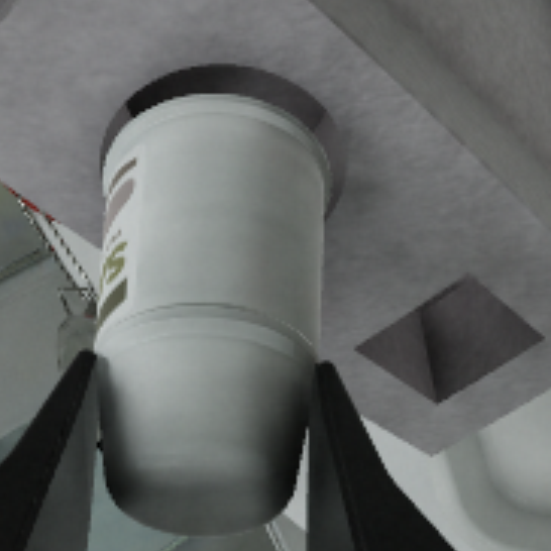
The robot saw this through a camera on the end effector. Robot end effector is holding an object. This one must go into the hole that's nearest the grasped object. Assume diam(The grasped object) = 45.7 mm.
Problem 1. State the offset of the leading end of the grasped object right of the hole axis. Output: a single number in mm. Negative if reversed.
-1.1

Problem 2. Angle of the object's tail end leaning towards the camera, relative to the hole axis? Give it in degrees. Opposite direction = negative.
-5.7

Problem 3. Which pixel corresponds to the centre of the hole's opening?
[223, 172]

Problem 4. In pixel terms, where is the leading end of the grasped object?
[217, 182]

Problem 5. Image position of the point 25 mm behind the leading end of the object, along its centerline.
[212, 277]

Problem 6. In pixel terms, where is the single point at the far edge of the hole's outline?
[218, 262]

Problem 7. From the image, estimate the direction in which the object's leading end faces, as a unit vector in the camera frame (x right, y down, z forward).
[0.02, -0.63, 0.78]

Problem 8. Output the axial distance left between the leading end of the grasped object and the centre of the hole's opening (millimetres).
3.3

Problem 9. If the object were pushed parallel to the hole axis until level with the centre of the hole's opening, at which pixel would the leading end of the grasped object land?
[217, 172]
